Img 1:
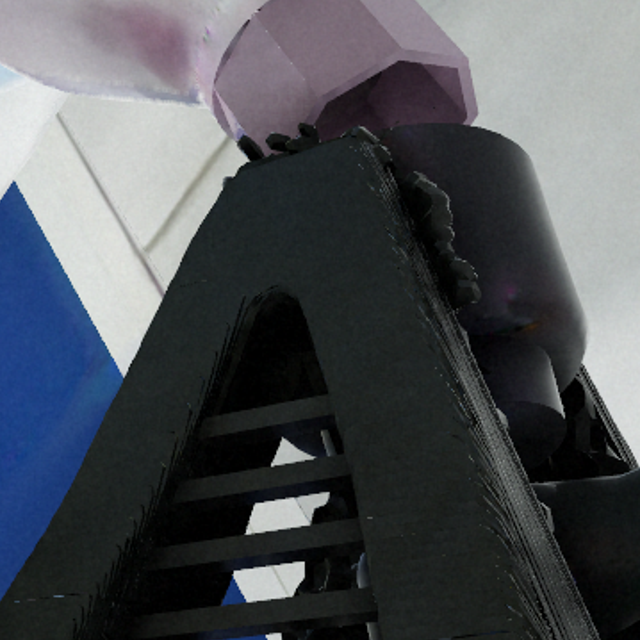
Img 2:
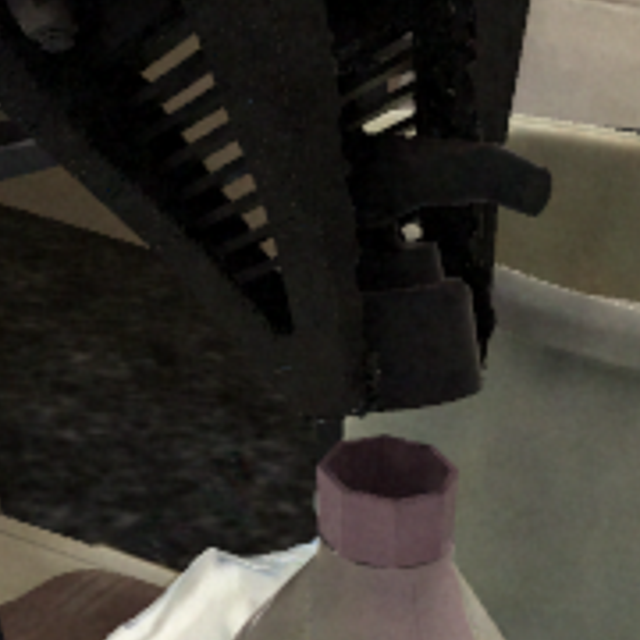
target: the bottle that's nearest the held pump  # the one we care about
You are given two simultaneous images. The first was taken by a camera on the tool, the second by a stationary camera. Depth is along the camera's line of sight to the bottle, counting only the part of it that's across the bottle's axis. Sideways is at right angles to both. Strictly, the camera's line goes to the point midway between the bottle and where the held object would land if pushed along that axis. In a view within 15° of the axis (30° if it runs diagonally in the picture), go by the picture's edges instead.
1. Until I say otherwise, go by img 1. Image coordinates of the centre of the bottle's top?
[380, 141]
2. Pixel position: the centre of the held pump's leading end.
[384, 218]
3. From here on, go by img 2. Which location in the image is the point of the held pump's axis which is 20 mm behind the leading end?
[381, 278]
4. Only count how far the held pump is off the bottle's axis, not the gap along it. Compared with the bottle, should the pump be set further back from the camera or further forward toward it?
Further forward
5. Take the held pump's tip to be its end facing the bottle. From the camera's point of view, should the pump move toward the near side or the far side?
Toward the near side.
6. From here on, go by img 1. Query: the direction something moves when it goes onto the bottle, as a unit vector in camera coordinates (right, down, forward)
[-0.50, -0.58, 0.65]
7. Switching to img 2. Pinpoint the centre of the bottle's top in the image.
[389, 467]
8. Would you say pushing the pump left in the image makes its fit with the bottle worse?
No
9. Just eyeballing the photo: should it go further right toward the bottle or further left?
It should go further left.
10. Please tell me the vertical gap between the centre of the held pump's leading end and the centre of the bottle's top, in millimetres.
11.2
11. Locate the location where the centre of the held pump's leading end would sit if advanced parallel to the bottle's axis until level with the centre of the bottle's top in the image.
[397, 449]
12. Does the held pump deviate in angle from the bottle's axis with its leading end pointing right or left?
Right
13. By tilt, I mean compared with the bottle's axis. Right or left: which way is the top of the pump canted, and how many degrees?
Left, 12 degrees
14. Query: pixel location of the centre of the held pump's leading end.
[399, 394]
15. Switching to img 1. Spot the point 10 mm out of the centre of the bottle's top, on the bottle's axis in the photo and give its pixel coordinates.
[431, 205]
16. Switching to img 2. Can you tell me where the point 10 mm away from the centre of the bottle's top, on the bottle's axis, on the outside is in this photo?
[391, 417]
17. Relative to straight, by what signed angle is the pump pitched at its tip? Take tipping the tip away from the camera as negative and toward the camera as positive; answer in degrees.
+14°
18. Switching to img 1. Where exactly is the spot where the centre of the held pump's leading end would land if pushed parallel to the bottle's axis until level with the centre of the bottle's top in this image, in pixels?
[328, 144]
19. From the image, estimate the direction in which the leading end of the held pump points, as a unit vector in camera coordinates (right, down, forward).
[-0.22, -0.74, 0.63]
